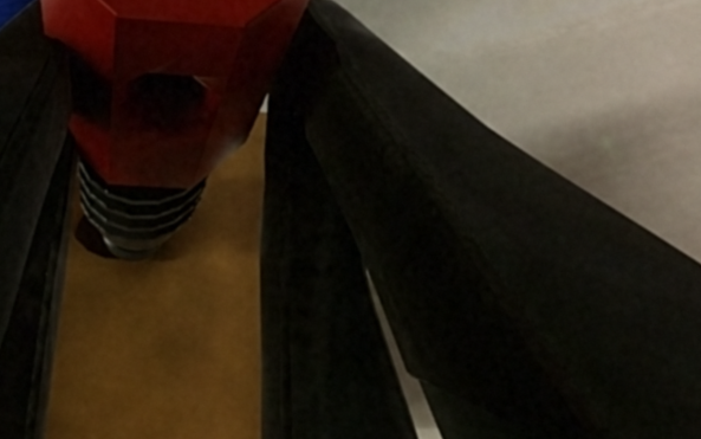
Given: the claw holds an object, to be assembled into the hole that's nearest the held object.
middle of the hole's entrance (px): [118, 206]
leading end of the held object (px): [132, 232]
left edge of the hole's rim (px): [65, 205]
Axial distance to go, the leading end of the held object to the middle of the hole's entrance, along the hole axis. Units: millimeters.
Hard to tell when looking along the axis: about 0 to 7 mm. A look from the side would help.
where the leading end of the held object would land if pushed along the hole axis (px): [132, 234]
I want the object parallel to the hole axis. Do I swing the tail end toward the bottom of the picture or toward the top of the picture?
down
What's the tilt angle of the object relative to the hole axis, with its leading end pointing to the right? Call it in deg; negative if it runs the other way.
-1
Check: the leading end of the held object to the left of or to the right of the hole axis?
right
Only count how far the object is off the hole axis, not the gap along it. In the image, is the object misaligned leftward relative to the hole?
No
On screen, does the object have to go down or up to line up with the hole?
Up
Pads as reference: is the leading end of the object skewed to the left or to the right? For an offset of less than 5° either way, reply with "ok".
ok
